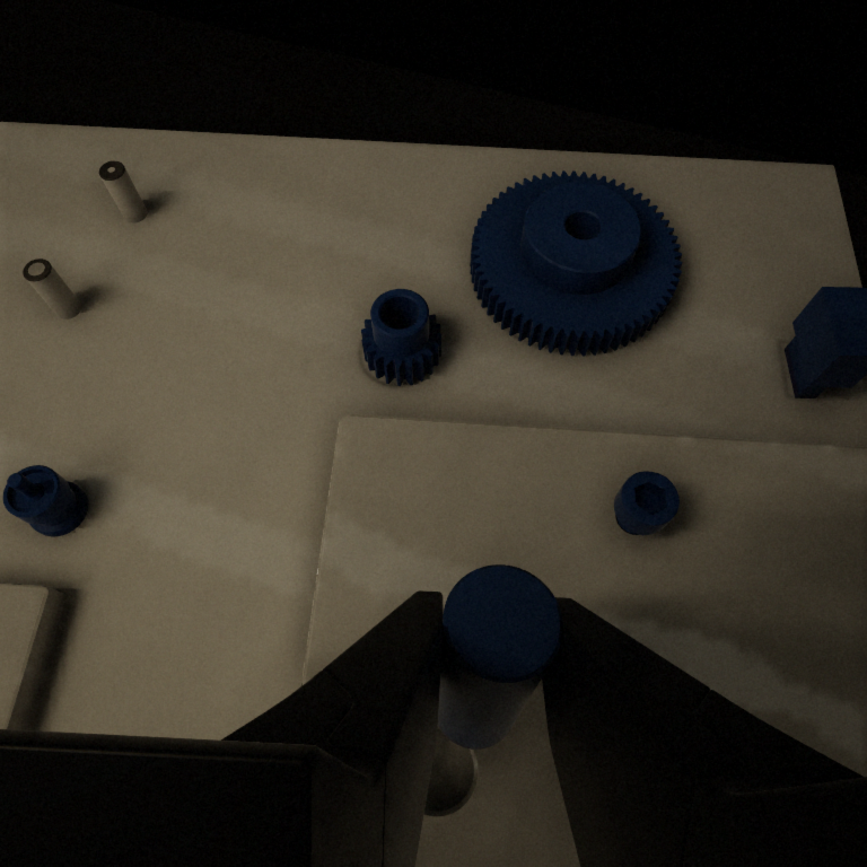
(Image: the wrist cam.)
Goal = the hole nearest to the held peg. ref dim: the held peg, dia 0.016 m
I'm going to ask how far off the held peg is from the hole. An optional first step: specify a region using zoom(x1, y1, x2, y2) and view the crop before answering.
zoom(320, 527, 660, 867)
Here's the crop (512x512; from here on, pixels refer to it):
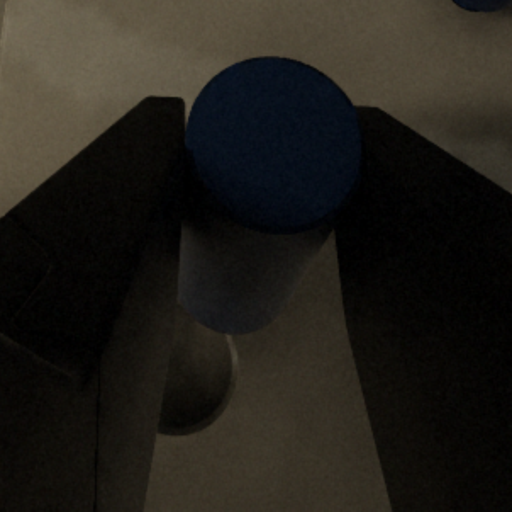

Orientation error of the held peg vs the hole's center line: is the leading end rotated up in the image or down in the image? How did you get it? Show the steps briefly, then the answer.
Leading end at [232, 267]
30 mm back along its center line: [255, 200]
If it were straight, that would be at [248, 246]
The difference has a component of 46.7 px up in the image
At about 10.31 px/mm, that's 46.7 / 10.31 = 4.5 mm
Its tail end leans asin(4.5 / 30) = 9° that way, so its leading end points down in the image
So: Down

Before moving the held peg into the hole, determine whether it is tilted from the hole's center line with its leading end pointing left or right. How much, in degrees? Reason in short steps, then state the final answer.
Leading end at [232, 267]
30 mm back along its center line: [255, 200]
If it were straight, that would be at [248, 246]
The difference has a component of 8.8 px right
At about 9.74 px/mm, that's 8.8 / 9.74 = 0.9 mm
Its tail end leans asin(0.9 / 30) = 2° that way, so its leading end points left
So: Left, 2°

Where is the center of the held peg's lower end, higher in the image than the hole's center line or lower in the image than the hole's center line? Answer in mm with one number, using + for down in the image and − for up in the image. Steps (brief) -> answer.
Leading end at [232, 267], hole at [176, 365]
Gap along the axis ≈ 18.2 mm
Pushed straight in, it lands at [225, 275]
Its miss has a component of 90.0 px up in the image
Scale that way ≈ 7.77 px/mm
Offset = 90.0 / 7.77 = 11.6 mm
So: -11.6
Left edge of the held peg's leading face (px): [169, 266]
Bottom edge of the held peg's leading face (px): [235, 335]
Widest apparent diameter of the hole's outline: 135 px
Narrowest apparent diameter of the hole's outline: 120 px
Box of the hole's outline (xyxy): [116, 300, 237, 435]
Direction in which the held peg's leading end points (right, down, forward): [-0.03, 0.55, 0.83]
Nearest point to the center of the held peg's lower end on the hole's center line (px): [177, 368]
